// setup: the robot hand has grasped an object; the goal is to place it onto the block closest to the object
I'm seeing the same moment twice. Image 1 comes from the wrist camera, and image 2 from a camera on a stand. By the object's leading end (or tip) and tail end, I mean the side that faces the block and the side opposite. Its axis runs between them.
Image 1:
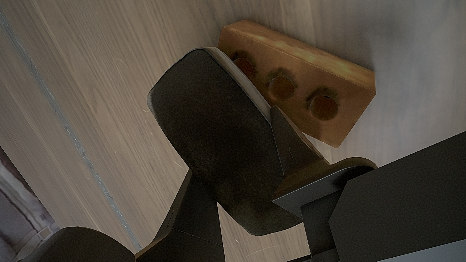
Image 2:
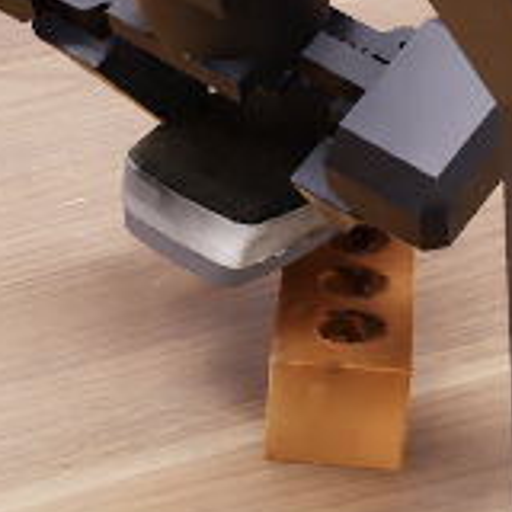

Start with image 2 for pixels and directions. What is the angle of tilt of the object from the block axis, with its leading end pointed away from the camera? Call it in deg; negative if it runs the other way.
+2.8
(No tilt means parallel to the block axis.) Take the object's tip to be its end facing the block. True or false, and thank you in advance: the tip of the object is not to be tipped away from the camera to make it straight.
True
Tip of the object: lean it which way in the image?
Right
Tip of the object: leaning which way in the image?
Left
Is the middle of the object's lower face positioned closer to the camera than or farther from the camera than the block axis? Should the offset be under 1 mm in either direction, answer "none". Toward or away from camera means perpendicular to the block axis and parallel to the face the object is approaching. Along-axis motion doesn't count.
Farther
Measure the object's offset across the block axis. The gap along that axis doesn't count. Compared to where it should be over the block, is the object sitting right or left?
left
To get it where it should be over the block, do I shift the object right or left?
right
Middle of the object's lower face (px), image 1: [243, 135]
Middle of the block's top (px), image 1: [280, 89]
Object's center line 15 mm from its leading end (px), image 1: [236, 144]
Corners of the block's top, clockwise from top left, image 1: [221, 25], [378, 92], [337, 150], [207, 86]
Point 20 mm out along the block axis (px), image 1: [271, 100]
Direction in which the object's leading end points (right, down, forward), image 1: [0.32, -0.36, 0.88]
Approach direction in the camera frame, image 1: [0.41, -0.47, 0.78]
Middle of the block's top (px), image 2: [347, 282]
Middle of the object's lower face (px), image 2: [263, 203]
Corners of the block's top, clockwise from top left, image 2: [288, 202], [417, 213], [413, 371], [268, 359]
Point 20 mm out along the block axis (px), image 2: [351, 230]
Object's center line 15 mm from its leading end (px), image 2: [273, 165]
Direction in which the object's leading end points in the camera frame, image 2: [-0.22, 0.80, 0.55]
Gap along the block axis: 23.0 mm
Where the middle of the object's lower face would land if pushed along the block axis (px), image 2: [259, 263]
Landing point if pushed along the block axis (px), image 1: [255, 119]
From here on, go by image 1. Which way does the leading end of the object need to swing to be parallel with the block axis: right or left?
Right
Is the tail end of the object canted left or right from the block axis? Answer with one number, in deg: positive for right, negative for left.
+5.2
